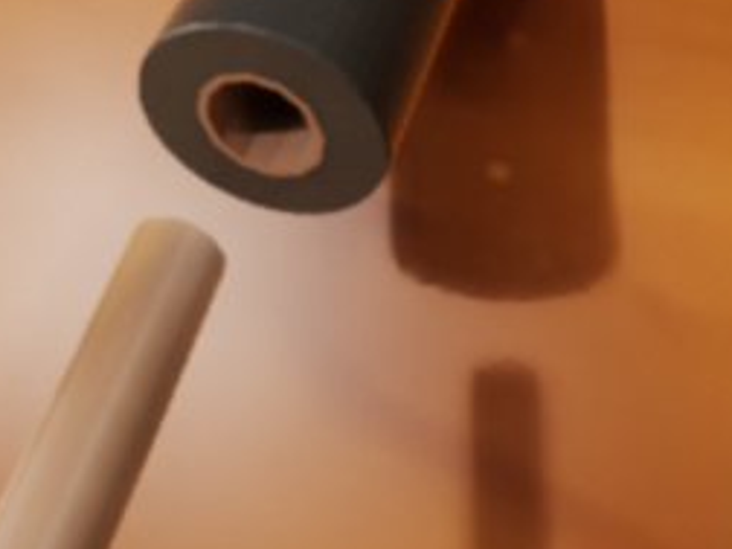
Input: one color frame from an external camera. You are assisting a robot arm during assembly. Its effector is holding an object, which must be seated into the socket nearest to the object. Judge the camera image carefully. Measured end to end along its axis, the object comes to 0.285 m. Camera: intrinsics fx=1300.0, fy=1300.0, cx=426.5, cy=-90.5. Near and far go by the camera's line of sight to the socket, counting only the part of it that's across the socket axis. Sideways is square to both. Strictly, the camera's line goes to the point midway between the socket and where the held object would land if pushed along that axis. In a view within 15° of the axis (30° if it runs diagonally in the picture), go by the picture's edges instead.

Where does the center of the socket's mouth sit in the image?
(260, 126)

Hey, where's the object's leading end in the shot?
(181, 244)

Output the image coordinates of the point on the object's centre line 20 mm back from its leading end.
(79, 464)

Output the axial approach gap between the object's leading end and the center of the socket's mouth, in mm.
16.0 mm

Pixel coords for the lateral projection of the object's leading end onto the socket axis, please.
(192, 259)

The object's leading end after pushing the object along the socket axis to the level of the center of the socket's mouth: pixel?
(251, 111)

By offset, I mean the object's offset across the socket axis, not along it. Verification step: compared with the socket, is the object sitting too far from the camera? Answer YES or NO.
NO

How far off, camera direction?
1.5 mm too close to the camera.

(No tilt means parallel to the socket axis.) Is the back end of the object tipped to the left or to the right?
right

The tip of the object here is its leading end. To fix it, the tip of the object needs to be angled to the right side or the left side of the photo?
It needs to be angled to the right side.

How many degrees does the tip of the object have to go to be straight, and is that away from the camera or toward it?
3°, away from the camera

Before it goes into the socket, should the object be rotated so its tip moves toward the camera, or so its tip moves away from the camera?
It should be rotated so its tip moves away from the camera.

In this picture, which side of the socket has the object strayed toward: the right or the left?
It has strayed toward the left.

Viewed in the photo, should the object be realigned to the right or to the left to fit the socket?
Right

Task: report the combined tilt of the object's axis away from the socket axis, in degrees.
4 deg
